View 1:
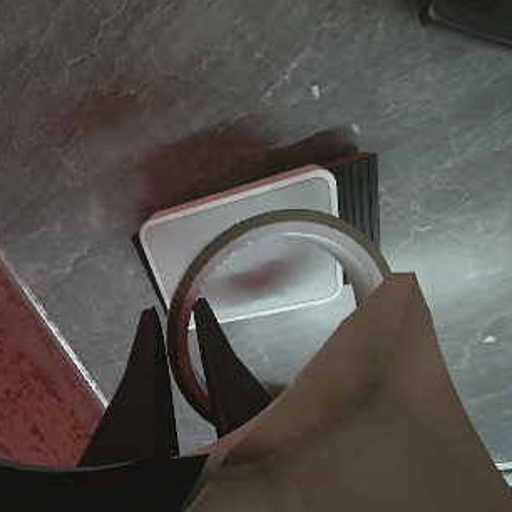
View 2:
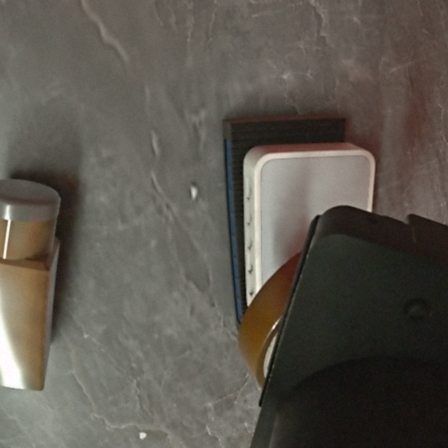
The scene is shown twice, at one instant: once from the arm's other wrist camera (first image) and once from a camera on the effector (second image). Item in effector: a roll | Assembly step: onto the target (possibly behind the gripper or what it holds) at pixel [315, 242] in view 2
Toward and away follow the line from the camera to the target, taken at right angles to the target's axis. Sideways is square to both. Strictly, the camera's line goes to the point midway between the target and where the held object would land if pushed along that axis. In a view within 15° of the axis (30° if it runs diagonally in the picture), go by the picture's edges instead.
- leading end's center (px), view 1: (273, 327)
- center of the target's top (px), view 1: (241, 263)
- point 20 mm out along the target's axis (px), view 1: (240, 277)
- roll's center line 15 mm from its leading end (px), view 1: (286, 337)
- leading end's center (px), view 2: (325, 306)
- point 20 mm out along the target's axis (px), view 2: (330, 256)
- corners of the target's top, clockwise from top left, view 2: (254, 153), (377, 148), (364, 311), (257, 332)
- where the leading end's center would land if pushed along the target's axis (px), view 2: (289, 265)
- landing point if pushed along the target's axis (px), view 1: (268, 283)
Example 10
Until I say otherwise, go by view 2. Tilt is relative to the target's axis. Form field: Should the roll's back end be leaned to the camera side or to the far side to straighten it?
The back end should be leaned 22° to the camera side.
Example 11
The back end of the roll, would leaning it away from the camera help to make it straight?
No
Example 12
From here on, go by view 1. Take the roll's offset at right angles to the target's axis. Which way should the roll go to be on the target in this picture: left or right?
left
